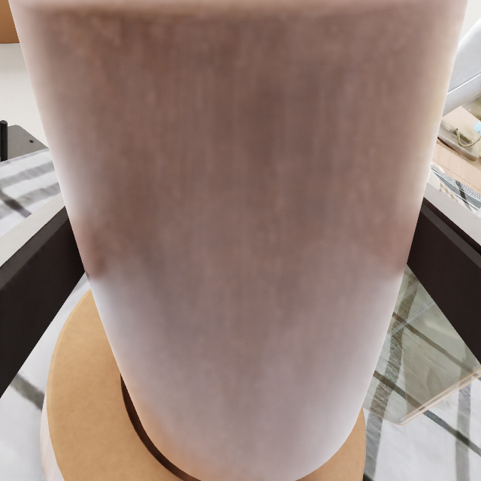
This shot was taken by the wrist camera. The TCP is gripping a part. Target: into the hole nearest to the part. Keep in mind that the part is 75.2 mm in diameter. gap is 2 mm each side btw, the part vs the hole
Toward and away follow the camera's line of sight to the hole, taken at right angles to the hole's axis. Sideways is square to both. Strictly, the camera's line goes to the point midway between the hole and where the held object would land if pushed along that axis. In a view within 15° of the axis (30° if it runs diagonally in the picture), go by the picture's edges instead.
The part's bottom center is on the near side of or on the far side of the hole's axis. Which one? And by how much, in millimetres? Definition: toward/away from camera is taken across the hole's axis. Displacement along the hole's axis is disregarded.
5 mm to the near side

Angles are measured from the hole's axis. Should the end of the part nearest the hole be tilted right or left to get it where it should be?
left
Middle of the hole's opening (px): (228, 370)
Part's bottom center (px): (247, 358)
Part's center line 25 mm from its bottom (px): (246, 314)
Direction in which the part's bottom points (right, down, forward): [0.02, 0.73, 0.68]
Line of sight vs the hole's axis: 34°
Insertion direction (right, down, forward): [-0.40, 0.67, 0.63]
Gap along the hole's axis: 19 mm
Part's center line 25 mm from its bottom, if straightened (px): (282, 318)
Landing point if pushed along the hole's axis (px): (225, 382)
